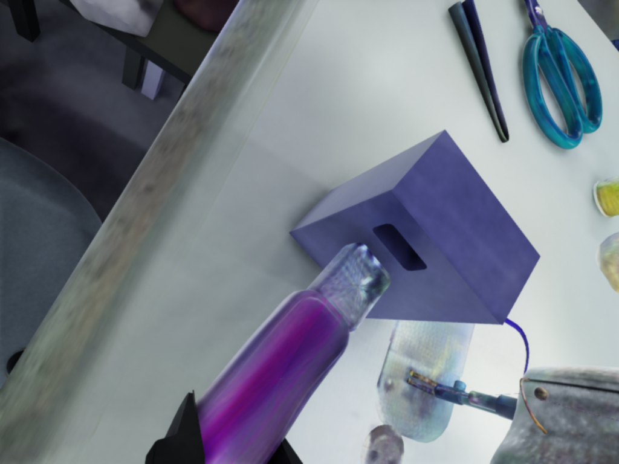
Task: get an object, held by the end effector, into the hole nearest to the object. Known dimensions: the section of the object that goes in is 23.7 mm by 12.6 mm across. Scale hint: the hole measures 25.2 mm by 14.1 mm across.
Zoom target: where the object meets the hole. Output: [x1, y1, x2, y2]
[230, 180, 500, 450]
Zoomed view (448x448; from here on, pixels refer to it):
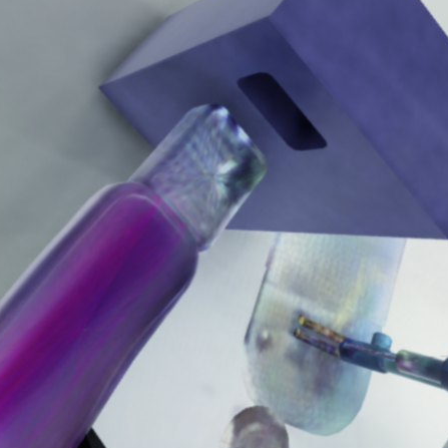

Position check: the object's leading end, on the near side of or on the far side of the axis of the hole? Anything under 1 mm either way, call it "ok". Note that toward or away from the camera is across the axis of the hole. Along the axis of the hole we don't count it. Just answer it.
far side

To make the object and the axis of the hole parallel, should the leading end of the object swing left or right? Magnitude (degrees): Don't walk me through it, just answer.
right, 1°

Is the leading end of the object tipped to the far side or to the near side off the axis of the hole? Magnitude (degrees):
far side, 4°

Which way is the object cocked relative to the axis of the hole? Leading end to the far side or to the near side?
far side

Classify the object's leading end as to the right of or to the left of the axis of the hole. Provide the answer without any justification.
left

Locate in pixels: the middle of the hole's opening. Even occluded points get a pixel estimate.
[281, 113]

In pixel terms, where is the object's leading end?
[233, 133]

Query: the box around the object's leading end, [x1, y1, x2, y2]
[194, 97, 273, 165]

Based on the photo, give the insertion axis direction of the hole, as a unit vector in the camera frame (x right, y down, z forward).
[0.62, -0.66, 0.43]

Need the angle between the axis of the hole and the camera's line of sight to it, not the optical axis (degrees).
58°

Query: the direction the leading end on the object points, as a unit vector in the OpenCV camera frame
[0.60, -0.63, 0.49]

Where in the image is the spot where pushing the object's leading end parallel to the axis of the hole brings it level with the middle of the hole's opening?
[250, 112]

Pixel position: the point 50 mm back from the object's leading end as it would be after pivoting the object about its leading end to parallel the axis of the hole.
[109, 285]

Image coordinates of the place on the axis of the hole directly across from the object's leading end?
[264, 134]
